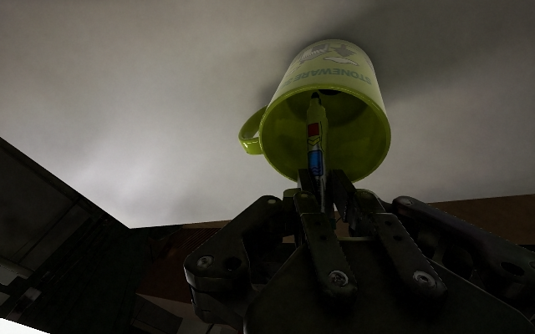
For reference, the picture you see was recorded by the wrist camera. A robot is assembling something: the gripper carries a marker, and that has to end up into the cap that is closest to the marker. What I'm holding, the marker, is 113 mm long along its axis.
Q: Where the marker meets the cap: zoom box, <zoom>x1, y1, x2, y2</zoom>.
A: <zoom>250, 50, 350, 150</zoom>
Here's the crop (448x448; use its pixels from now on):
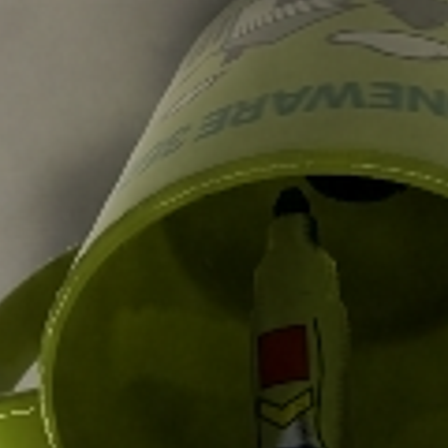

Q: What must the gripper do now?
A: Tilt the marker's tail end 15° left, pivoting on its leading end. Shift the marker 10.3 mm right. Then guide it straight in.
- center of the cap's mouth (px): [352, 177]
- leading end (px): [290, 189]
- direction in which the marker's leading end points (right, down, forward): [0.00, -0.98, 0.22]
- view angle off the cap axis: 59°
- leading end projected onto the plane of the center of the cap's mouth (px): [296, 165]
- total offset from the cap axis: 10.3 mm
